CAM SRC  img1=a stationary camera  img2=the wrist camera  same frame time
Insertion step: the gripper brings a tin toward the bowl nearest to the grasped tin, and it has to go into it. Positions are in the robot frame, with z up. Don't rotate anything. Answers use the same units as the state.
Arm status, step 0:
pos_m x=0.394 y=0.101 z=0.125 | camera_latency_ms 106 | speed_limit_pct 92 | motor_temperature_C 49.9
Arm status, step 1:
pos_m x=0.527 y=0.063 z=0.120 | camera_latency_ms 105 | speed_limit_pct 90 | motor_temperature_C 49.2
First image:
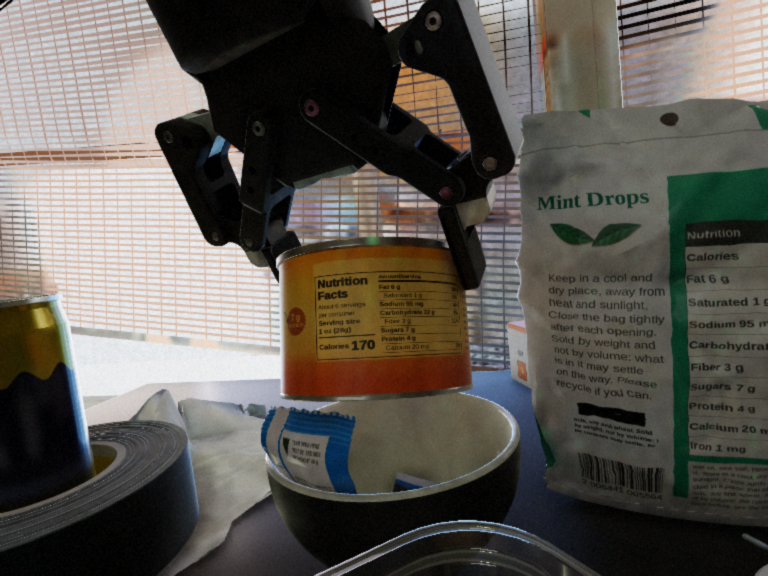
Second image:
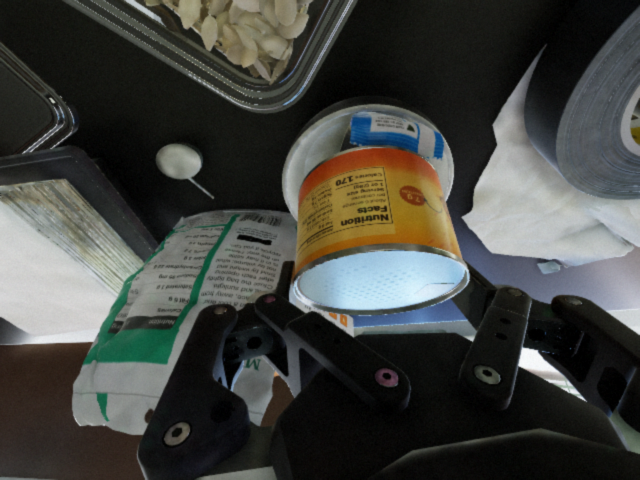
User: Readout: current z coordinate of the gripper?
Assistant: 0.120 m

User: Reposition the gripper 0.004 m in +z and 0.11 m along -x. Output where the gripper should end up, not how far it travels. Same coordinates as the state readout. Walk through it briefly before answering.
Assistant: Now at x=0.527 y=0.063 z=0.120
Move by x=-0.110 y=0.000 z=0.004
x: 0.527 - 0.110 = 0.417
y: 0.063 + 0.000 = 0.063
z: 0.120 + 0.004 = 0.124
Answer: x=0.417 y=0.063 z=0.124

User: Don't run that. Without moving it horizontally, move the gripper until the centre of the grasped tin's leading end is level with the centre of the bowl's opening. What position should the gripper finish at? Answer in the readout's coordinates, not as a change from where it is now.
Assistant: x=0.527 y=0.063 z=0.098
